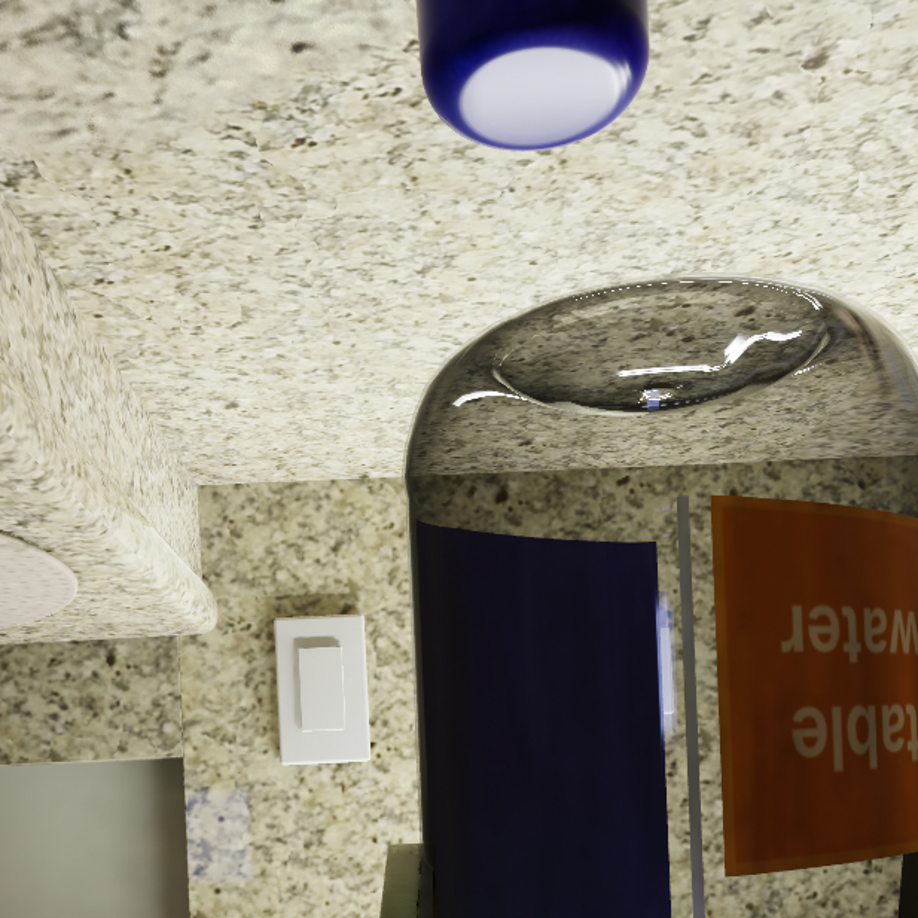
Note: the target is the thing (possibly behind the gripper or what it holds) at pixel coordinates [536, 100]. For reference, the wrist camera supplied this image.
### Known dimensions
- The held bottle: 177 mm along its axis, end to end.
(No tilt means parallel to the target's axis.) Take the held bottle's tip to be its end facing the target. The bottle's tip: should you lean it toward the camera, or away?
away

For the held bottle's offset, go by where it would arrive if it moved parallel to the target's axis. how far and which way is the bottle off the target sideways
14.0 mm right

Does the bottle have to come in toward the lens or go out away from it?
in

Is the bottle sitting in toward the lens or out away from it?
out
